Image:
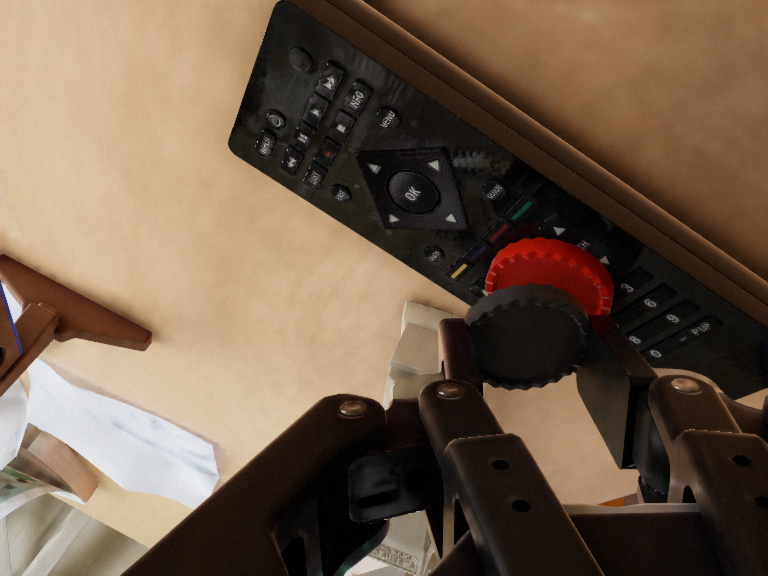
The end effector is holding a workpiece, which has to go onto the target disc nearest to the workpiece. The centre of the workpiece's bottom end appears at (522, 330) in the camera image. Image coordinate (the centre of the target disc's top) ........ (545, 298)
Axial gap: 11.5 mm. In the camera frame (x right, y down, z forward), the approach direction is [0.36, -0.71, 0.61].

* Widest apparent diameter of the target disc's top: 129 px
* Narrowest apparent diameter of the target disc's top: 82 px
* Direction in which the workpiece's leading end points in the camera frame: [0.01, -0.65, 0.76]
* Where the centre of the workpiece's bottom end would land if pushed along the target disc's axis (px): (531, 298)
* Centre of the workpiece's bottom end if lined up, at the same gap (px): (536, 331)
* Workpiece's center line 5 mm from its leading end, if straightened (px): (517, 345)

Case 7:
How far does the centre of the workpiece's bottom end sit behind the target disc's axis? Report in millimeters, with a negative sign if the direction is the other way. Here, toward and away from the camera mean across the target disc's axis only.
1

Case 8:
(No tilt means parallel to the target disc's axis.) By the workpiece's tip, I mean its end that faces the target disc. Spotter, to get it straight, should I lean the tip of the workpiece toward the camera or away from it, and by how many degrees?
Toward the camera, 9.3°

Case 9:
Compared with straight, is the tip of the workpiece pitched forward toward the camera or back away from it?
The tip is pitched back away from the camera.

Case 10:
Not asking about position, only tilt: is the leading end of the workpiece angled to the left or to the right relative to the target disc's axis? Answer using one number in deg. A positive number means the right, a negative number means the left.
-20.1

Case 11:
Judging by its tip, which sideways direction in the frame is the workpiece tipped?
Left
